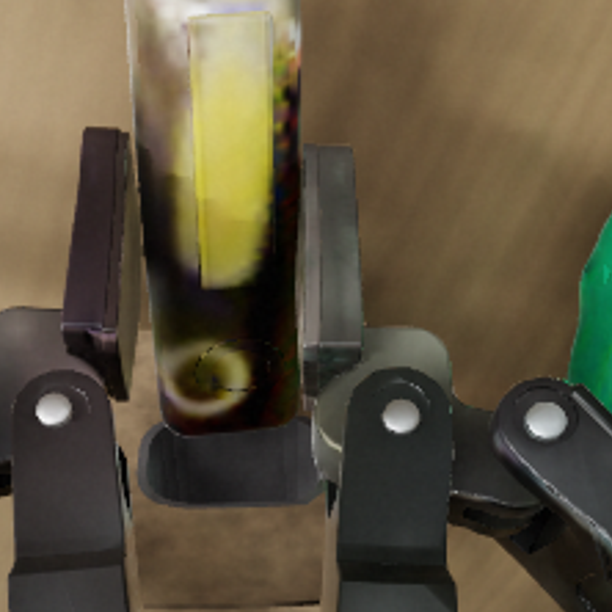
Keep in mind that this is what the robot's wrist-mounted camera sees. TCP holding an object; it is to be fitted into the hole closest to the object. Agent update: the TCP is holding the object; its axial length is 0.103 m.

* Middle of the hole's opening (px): [234, 460]
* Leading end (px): [229, 416]
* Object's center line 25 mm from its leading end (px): [224, 312]
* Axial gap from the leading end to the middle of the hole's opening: 2.3 mm
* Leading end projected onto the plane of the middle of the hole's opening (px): [230, 425]
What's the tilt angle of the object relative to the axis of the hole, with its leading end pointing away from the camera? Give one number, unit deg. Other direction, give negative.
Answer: -1
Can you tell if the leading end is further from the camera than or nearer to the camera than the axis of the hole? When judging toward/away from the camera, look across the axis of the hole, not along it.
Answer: Further
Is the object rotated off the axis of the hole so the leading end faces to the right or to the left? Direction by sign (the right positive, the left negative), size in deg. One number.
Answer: -1
